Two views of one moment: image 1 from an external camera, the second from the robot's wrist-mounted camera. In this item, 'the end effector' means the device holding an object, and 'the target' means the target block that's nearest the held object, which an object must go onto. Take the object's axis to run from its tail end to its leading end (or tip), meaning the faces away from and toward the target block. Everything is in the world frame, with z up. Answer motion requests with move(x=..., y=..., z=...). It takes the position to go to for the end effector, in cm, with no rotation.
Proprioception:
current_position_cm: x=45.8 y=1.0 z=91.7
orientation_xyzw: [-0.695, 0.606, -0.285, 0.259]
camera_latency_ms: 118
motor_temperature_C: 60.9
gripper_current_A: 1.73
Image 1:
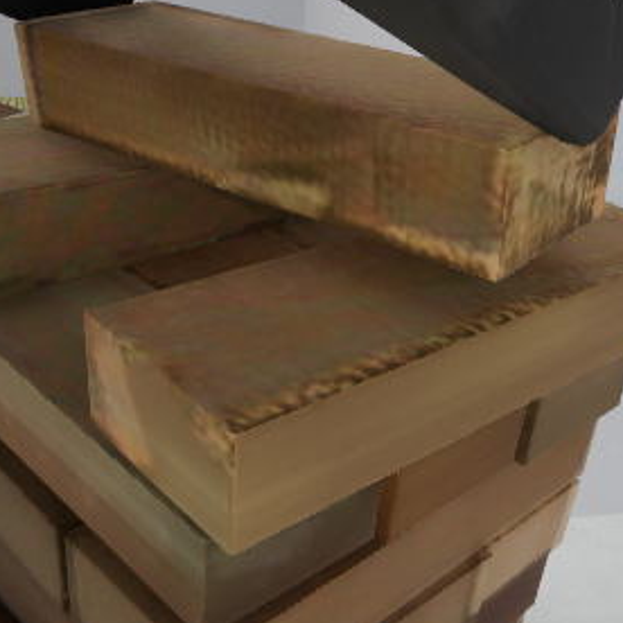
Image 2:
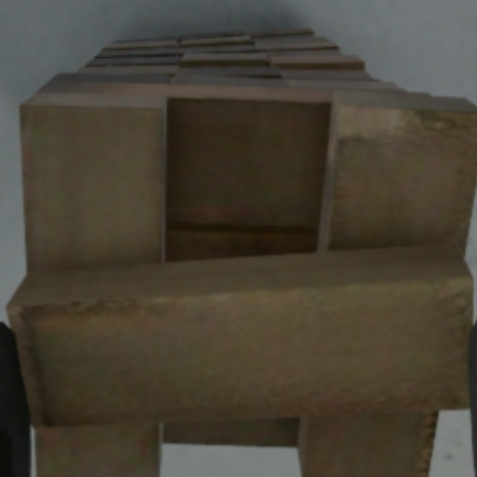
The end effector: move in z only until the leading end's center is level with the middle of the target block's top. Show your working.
Now at x=45.8 y=1.0 z=91.7
Move by x=0.0 y=0.0 z=-1.6
x: 45.8 + 0.0 = 45.8
y: 1.0 + 0.0 = 1.0
z: 91.7 - 1.6 = 90.1
So: move(x=45.8, y=1.0, z=90.1)
